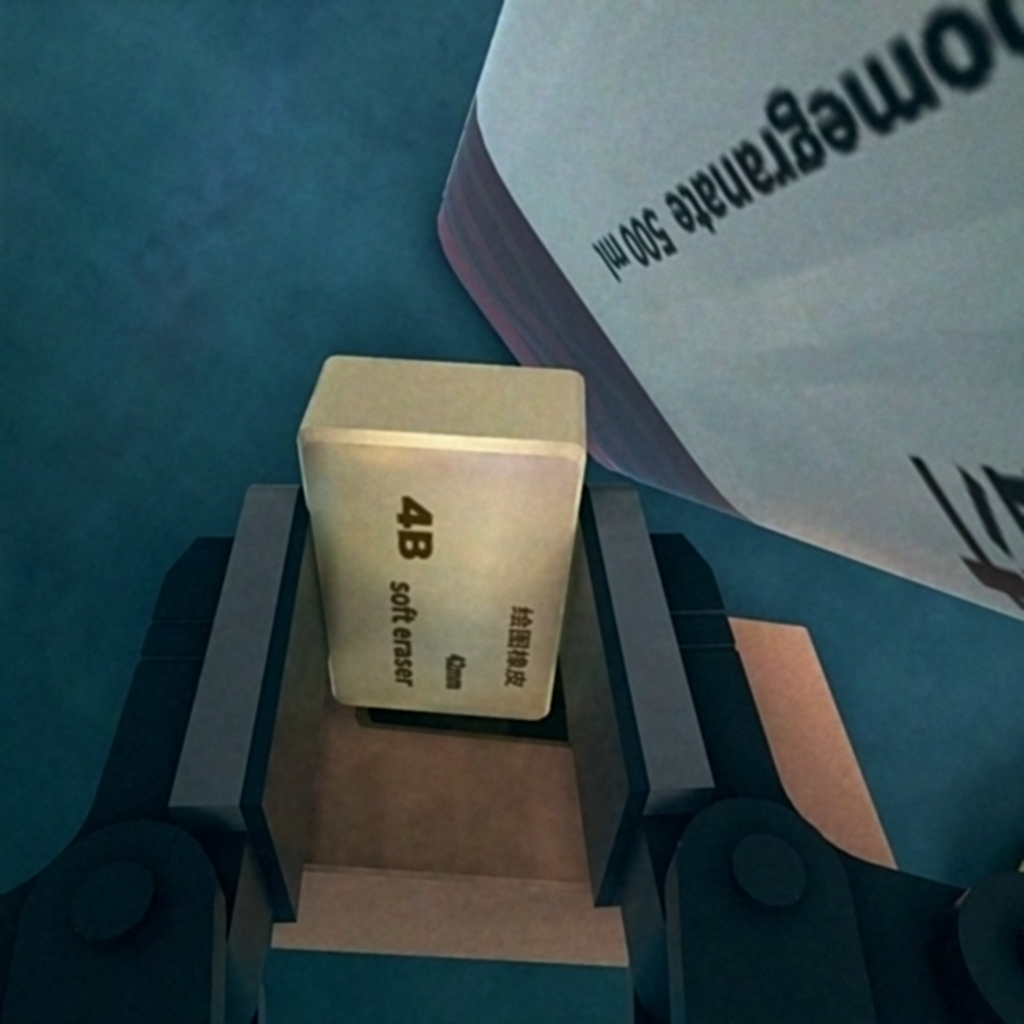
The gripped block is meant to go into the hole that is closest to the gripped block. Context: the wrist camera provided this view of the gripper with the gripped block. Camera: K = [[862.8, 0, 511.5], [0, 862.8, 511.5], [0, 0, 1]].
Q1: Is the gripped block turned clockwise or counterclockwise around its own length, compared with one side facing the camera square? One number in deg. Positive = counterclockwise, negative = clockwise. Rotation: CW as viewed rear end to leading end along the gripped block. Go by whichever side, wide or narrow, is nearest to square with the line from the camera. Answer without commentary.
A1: -6.7
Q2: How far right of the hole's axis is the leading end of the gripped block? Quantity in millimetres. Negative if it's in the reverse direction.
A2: -5.8
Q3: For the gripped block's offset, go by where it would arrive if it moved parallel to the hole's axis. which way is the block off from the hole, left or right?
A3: left
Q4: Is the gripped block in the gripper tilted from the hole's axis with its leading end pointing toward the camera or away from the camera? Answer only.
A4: away
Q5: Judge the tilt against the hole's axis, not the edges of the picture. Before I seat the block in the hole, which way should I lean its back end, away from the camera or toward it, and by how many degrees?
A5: Away from the camera, by 3.6 degrees.
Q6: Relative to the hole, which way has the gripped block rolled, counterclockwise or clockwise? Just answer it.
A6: clockwise
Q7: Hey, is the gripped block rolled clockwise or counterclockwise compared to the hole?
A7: clockwise
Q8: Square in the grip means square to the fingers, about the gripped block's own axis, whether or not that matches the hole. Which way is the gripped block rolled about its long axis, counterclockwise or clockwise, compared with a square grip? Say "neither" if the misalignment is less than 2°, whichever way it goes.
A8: clockwise
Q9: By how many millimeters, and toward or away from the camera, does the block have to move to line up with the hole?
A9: 5.7 mm away from the camera.
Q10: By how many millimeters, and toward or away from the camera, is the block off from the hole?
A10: 5.7 mm toward the camera.
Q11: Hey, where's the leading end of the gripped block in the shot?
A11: [446, 675]
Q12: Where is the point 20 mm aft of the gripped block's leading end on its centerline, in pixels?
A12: [444, 569]
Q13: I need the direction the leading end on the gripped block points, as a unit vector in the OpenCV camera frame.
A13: [-0.04, 0.73, 0.68]
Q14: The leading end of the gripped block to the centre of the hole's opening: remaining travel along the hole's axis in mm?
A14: 4.4 mm
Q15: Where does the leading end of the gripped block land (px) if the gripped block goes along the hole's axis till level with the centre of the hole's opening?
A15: [440, 696]
